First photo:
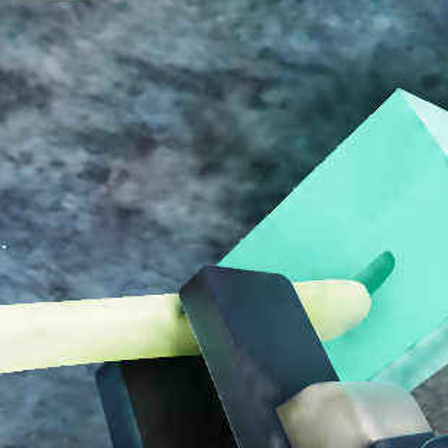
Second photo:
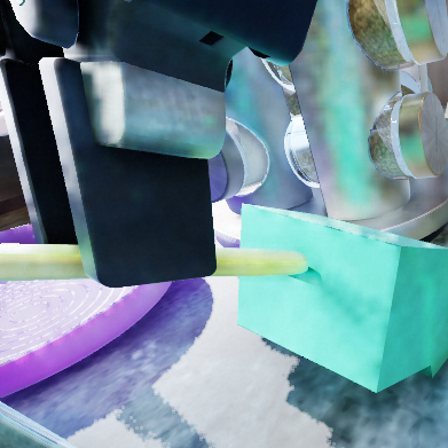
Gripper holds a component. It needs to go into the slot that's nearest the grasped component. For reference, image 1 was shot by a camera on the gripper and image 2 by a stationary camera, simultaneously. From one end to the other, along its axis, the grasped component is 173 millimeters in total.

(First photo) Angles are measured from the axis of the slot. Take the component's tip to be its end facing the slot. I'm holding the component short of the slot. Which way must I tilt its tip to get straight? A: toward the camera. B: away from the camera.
B
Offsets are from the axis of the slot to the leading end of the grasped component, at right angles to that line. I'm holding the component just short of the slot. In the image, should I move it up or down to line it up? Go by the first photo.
up
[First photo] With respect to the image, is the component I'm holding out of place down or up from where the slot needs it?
down
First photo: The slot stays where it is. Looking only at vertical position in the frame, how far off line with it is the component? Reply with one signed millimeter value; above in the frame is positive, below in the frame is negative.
-5.9 mm
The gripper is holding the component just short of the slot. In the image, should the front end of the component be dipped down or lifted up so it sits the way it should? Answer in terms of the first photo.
down
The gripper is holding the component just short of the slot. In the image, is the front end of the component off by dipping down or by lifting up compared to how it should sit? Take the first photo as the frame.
up
